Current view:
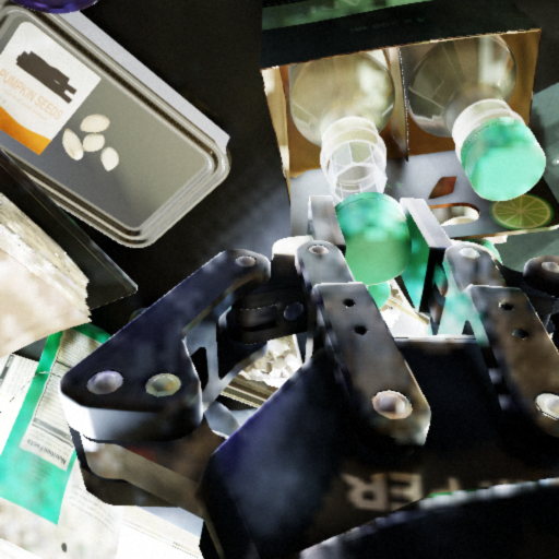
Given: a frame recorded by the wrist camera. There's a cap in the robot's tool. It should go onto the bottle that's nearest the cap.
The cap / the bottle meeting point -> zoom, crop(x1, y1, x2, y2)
crop(290, 120, 440, 270)
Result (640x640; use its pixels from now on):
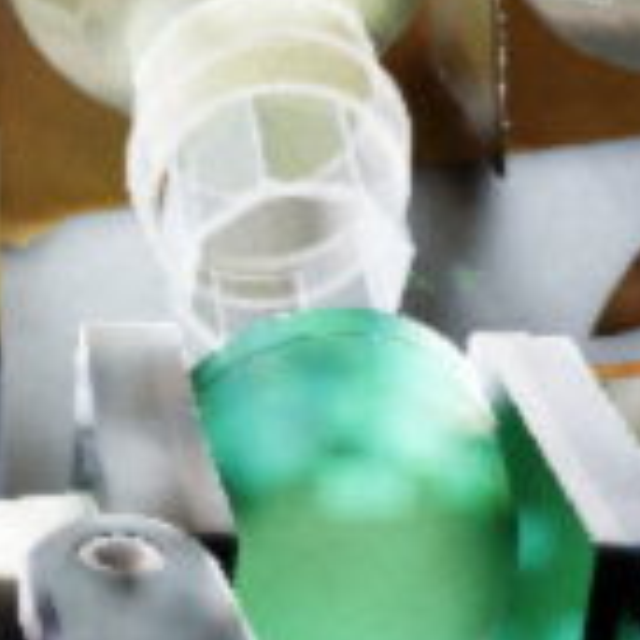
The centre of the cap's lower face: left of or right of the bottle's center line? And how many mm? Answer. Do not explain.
0.1 mm left
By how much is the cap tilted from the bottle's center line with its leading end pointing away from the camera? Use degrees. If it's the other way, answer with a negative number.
-1
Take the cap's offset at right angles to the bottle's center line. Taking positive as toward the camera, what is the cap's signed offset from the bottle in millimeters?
+2.3 mm
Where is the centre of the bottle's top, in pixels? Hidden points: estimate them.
(291, 280)
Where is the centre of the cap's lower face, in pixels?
(320, 437)
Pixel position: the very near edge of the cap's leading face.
(295, 309)
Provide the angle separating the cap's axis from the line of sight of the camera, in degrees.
41
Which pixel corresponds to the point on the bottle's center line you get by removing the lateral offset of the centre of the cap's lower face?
(325, 460)
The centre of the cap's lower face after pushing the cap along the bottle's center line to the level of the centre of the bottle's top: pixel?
(286, 258)
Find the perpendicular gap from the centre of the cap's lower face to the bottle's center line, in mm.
2.3
